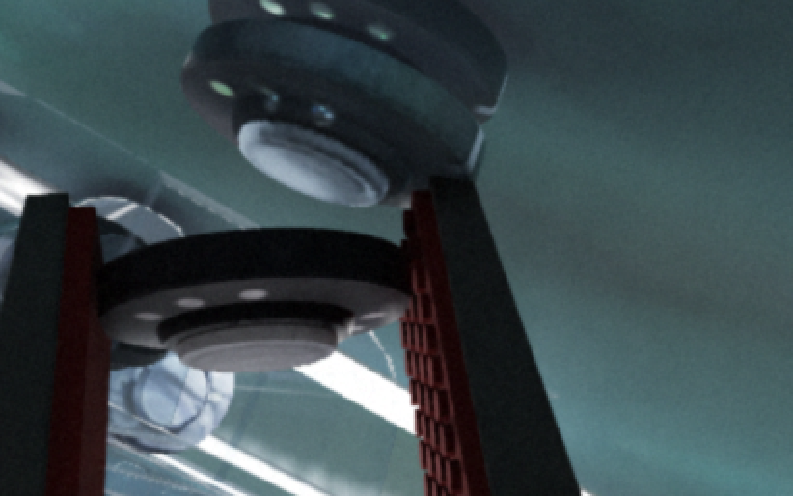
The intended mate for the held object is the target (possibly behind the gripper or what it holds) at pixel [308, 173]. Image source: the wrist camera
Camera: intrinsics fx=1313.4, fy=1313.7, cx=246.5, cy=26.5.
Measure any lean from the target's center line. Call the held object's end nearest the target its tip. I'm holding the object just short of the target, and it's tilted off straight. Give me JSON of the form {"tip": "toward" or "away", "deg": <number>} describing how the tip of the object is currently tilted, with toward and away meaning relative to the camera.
{"tip": "away", "deg": 3}
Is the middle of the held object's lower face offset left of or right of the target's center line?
Left
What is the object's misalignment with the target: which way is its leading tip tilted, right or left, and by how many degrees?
Left, 25 degrees
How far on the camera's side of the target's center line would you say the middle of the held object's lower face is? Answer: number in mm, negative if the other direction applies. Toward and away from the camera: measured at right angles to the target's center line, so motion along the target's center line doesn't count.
-4.9
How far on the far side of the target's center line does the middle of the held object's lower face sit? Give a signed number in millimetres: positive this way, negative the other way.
+4.9
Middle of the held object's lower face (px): [252, 272]
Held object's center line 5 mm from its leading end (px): [255, 315]
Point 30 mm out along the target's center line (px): [207, 426]
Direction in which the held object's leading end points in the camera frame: [-0.06, -0.90, 0.42]
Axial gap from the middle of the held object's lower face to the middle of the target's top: 11.9 mm
